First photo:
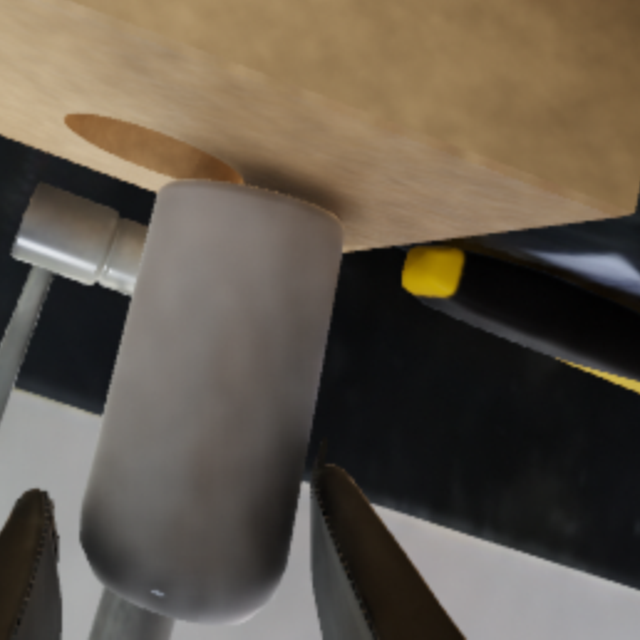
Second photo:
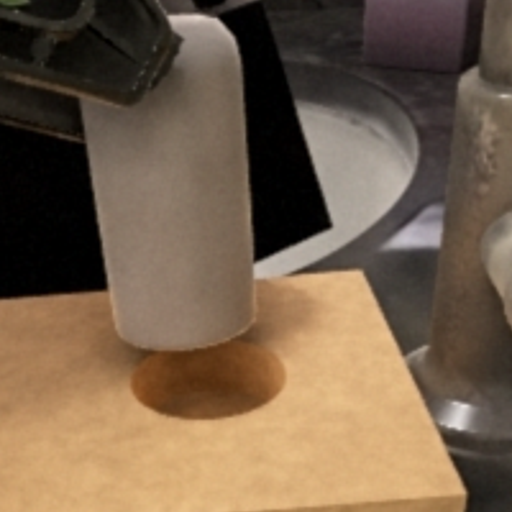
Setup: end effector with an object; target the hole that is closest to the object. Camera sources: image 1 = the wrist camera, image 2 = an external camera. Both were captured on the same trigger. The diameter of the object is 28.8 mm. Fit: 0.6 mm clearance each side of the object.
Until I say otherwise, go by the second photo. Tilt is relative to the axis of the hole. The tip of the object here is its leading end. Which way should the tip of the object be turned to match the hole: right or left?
Left
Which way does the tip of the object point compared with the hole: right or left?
Right
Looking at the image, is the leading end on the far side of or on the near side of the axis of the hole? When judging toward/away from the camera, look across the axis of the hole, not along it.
Far side
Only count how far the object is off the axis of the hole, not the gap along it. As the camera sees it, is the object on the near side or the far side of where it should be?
the far side
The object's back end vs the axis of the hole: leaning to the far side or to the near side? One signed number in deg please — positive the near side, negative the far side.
-6
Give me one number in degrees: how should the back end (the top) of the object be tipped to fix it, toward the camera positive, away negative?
+6°
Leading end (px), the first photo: (251, 203)
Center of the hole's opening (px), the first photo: (152, 153)
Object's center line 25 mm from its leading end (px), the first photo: (216, 370)
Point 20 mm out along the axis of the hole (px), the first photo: (108, 274)
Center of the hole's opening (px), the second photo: (208, 377)
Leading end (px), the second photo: (186, 324)
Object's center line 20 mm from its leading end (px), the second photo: (175, 226)
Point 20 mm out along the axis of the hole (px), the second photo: (202, 278)
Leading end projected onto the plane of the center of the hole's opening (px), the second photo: (187, 336)
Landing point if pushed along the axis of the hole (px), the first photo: (257, 187)
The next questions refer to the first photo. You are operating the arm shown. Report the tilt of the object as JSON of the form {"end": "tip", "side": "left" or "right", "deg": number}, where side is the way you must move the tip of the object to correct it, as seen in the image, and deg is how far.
{"end": "tip", "side": "right", "deg": 6}
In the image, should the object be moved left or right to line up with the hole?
Left
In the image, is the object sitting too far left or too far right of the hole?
Right
